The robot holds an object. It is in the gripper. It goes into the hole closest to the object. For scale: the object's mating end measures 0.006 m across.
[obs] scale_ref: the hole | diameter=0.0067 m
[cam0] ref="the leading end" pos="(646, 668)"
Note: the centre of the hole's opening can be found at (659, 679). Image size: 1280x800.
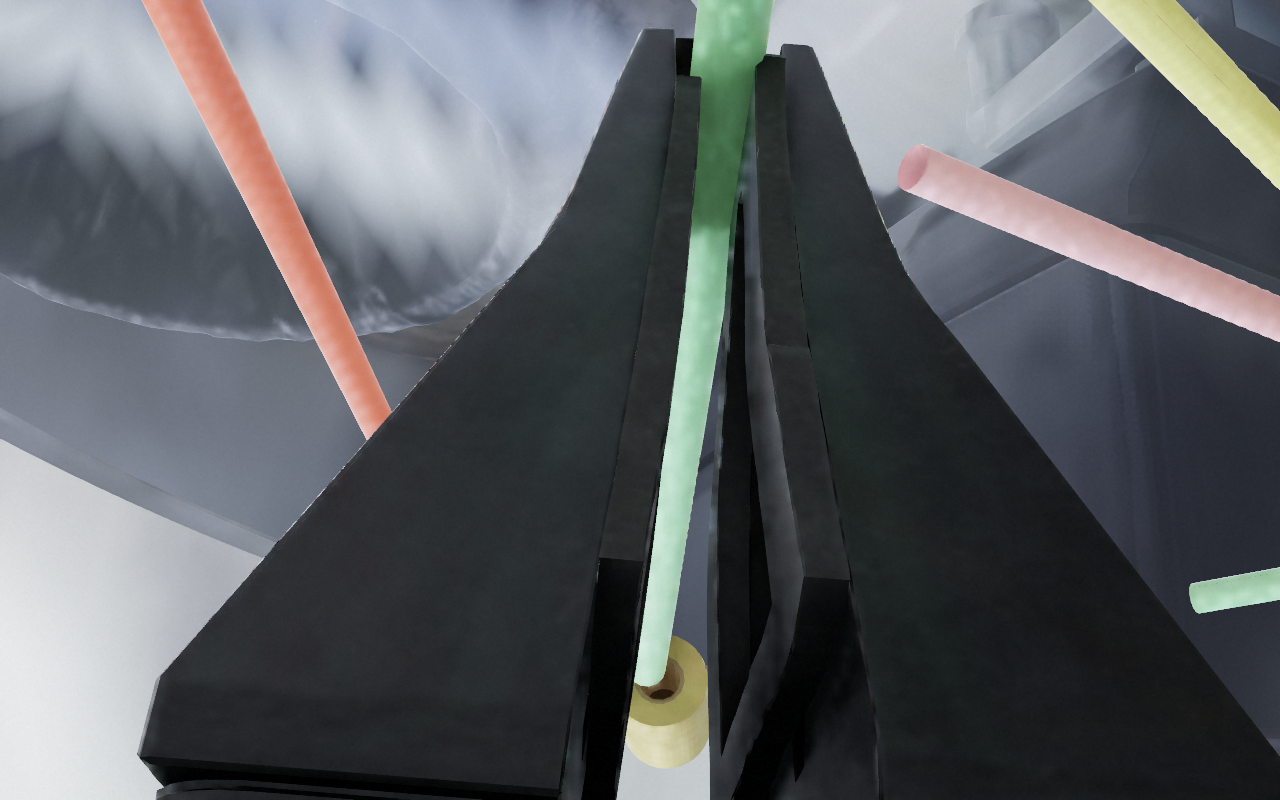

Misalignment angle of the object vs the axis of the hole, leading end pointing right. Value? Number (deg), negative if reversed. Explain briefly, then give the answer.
Leading end at (646, 668)
50 mm back along its center line: (666, 521)
If it were straight, that would be at (625, 553)
The difference has a component of 45.1 px right
At about 7.83 px/mm, that's 45.1 / 7.83 = 5.8 mm
Its rear end leans asin(5.8 / 50) = 7° that way, so its leading end points left
=> -7
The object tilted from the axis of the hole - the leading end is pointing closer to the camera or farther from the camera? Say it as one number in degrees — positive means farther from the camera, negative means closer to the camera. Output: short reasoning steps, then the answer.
Leading end at (646, 668)
50 mm back along its center line: (666, 521)
If it were straight, that would be at (625, 553)
The difference has a component of 26.0 px farther from the camera
At about 7.3 px/mm, that's 26.0 / 7.3 = 3.6 mm
Its rear end leans asin(3.6 / 50) = 4° that way, so its leading end points closer to the camera
=> -4
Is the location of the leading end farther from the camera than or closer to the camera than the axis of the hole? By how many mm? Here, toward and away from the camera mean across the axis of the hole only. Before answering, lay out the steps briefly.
Leading end at (646, 668), hole at (659, 679)
Gap along the axis ≈ 4.8 mm
Pushed straight in, it lands at (648, 677)
Its miss has a component of 4.0 px farther from the camera
Scale that way ≈ 6.13 px/mm
Offset = 4.0 / 6.13 = 0.7 mm
=> Farther, 0.7 mm
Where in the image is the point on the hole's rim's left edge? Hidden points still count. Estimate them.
(638, 682)
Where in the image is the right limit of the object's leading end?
(665, 666)
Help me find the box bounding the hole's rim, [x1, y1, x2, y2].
[639, 659, 679, 699]
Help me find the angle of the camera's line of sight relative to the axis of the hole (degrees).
17°
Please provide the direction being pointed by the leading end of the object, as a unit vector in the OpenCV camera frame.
[-0.05, 0.53, 0.85]
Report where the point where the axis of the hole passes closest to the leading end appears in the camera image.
(658, 670)
